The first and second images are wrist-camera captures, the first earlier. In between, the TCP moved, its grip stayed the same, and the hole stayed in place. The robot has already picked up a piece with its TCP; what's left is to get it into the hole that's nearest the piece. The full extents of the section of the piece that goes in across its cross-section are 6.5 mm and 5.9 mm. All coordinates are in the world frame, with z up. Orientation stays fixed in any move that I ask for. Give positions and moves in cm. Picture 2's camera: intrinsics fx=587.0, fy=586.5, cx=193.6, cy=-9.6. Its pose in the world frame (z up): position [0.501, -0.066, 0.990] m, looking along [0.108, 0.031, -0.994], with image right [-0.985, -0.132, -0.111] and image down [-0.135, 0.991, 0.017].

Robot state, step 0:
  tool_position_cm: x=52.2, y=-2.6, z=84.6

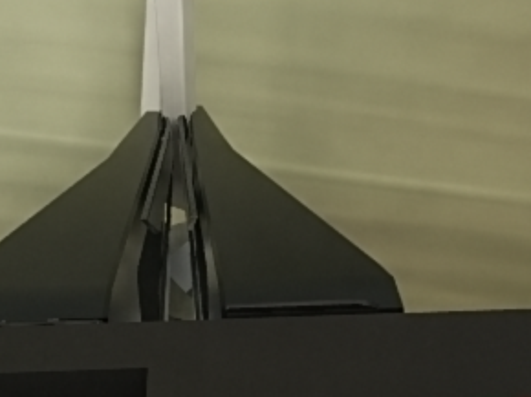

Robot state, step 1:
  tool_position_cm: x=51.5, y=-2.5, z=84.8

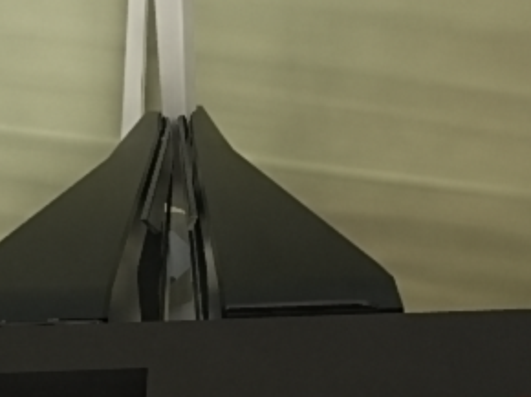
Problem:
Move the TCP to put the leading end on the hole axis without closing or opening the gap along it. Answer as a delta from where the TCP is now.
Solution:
x=0.3, y=0.5, z=0.7
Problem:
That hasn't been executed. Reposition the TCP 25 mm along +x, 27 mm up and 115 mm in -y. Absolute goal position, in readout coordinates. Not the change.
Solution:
x=54.0, y=-14.0, z=87.5
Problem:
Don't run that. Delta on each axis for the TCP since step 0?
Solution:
x=-0.7, y=0.1, z=0.2
